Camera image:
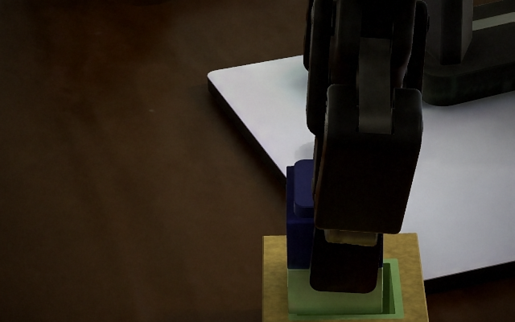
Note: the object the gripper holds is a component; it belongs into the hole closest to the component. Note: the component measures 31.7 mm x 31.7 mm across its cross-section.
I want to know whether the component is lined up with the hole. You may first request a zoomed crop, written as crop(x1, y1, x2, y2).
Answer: crop(220, 92, 450, 322)
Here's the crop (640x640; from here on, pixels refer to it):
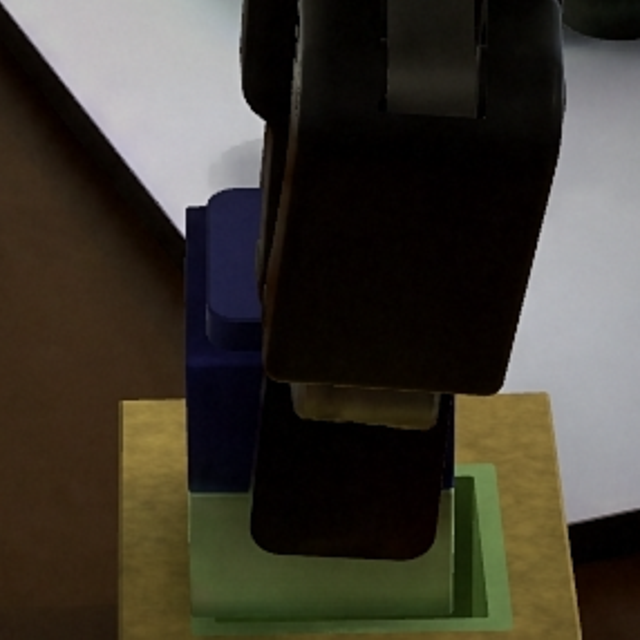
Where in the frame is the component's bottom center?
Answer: (319, 533)
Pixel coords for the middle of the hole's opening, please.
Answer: (346, 547)
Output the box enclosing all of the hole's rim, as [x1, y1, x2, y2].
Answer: [210, 475, 489, 623]
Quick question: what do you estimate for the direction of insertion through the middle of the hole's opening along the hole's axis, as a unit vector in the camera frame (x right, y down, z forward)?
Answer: [0.02, 0.88, 0.47]
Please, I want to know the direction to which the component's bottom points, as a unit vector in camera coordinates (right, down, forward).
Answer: [0.03, 0.81, 0.59]
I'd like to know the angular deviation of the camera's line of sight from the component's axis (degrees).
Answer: 50°
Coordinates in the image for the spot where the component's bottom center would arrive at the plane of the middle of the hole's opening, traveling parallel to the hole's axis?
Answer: (319, 549)
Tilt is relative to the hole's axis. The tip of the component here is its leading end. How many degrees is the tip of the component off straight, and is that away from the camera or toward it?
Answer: 8°, away from the camera
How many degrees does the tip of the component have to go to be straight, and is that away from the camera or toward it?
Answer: 8°, toward the camera
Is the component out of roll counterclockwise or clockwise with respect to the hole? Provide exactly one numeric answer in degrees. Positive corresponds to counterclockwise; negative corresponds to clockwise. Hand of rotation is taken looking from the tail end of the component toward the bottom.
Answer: -1
